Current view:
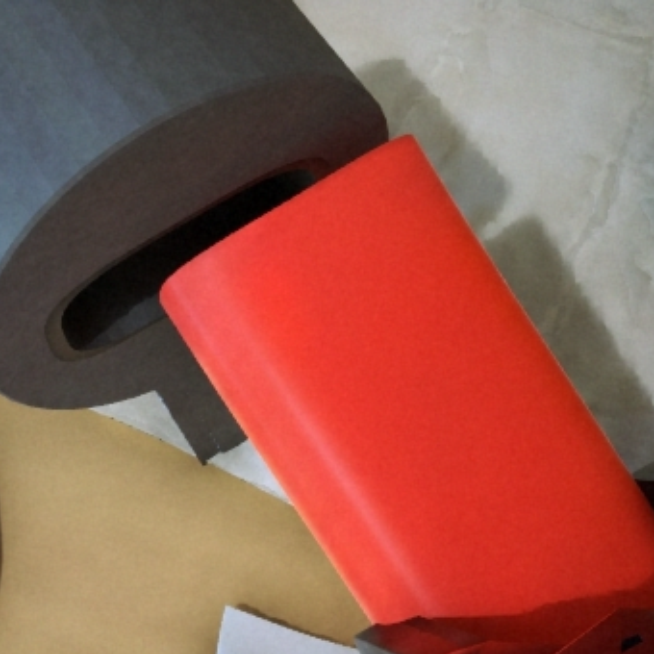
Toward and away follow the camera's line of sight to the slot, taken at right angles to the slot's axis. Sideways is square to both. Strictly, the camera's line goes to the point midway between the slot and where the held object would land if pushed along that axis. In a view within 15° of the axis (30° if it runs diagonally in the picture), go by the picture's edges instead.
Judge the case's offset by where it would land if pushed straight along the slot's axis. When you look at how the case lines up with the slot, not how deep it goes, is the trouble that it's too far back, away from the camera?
No
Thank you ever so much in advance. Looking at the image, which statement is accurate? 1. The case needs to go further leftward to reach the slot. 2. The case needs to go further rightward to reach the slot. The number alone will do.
1
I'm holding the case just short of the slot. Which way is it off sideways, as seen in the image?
Right.
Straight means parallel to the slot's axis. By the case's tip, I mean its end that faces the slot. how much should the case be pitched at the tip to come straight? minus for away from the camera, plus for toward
-12°
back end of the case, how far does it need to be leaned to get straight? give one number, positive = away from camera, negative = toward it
-12°
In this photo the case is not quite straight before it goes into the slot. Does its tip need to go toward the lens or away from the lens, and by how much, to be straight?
Away from the lens, 12°
